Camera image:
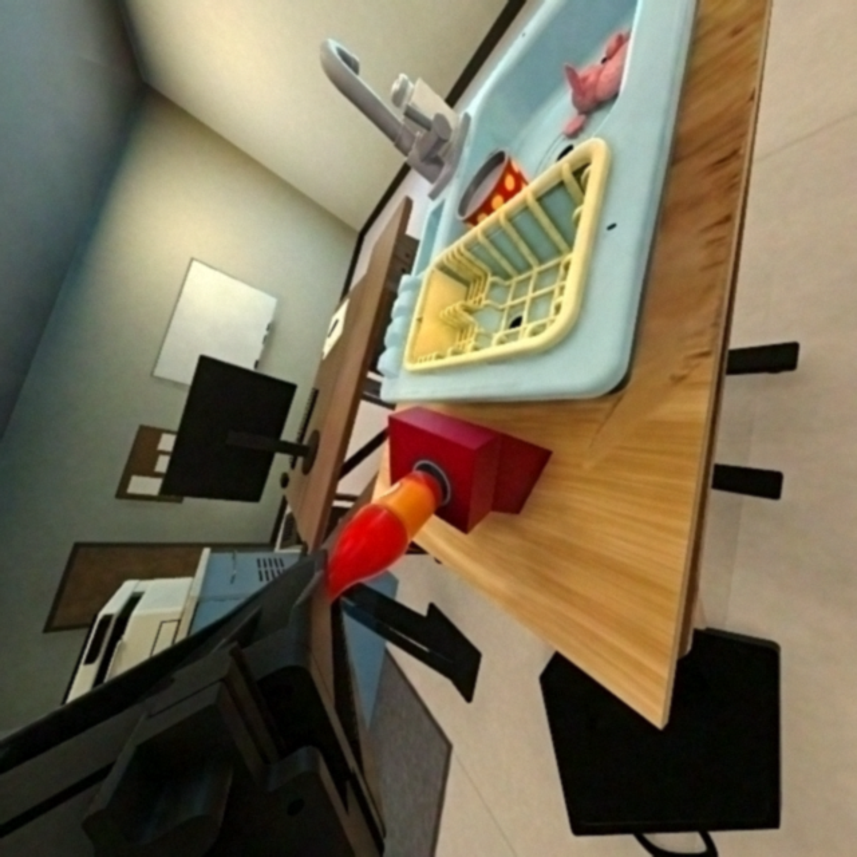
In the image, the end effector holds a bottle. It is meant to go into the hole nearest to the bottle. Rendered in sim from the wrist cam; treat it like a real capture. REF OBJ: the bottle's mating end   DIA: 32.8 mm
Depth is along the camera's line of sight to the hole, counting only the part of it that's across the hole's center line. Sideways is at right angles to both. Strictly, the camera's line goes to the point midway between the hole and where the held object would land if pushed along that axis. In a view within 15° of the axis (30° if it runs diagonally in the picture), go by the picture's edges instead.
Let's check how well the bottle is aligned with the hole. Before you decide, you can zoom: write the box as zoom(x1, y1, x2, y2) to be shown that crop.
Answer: zoom(250, 390, 470, 610)
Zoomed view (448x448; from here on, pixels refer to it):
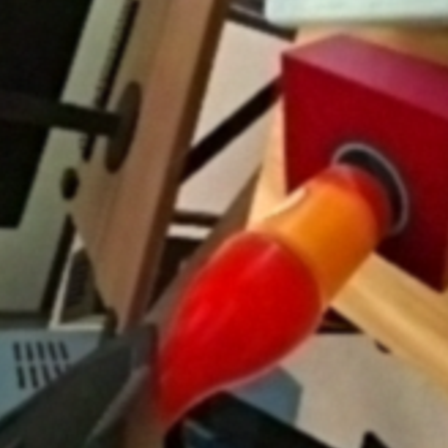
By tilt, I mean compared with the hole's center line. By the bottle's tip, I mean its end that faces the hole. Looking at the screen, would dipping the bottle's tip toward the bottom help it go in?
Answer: Yes
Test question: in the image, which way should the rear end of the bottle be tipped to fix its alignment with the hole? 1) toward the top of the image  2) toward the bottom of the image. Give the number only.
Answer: 1
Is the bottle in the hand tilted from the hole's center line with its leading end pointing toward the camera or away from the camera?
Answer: away
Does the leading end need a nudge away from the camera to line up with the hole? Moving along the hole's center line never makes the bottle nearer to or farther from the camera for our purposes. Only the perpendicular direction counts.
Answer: no
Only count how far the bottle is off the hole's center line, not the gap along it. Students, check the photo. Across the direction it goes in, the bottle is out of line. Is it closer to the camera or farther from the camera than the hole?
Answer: Farther
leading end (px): (354, 201)
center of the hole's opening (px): (367, 190)
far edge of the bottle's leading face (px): (329, 218)
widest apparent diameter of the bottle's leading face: 84 px
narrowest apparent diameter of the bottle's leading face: 64 px
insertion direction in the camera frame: [0.66, -0.28, 0.69]
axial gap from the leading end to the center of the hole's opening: 5.3 mm
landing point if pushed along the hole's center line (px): (364, 194)
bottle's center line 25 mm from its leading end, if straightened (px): (303, 233)
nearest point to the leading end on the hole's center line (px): (357, 196)
